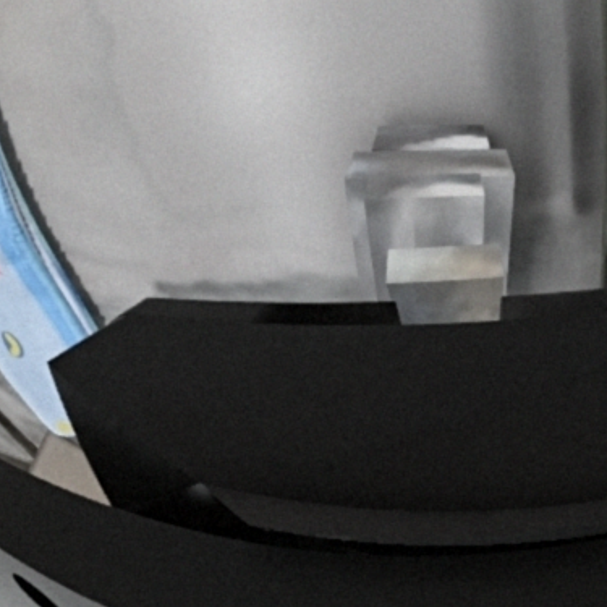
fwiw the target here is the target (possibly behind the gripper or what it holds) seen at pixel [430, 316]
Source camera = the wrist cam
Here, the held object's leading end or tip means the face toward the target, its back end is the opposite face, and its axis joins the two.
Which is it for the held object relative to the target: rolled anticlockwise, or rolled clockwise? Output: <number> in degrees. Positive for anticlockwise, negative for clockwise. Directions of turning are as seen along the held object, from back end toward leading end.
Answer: 3
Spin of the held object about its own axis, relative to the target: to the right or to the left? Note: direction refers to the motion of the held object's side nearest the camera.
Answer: Left
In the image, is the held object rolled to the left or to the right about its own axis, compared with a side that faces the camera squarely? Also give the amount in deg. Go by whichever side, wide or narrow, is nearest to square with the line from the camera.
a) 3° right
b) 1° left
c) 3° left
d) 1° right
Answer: c
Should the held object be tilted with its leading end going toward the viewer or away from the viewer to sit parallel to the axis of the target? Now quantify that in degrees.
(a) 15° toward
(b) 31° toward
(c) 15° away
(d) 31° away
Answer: c
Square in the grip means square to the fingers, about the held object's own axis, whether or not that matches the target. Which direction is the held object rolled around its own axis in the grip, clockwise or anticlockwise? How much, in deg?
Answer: Anticlockwise, 1°
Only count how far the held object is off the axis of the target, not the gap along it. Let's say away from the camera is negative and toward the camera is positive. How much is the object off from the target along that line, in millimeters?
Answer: +13 mm
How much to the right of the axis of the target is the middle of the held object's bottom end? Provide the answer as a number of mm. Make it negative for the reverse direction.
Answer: 5
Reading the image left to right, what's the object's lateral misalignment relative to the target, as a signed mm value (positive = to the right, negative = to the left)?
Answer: +5 mm
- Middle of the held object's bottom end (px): (449,298)
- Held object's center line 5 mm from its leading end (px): (450,315)
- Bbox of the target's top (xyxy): [362, 194, 485, 397]
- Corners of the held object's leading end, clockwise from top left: (388,249), (499,243), (496,334), (413,339)
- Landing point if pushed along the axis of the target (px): (448,280)
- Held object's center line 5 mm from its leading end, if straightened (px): (450,312)
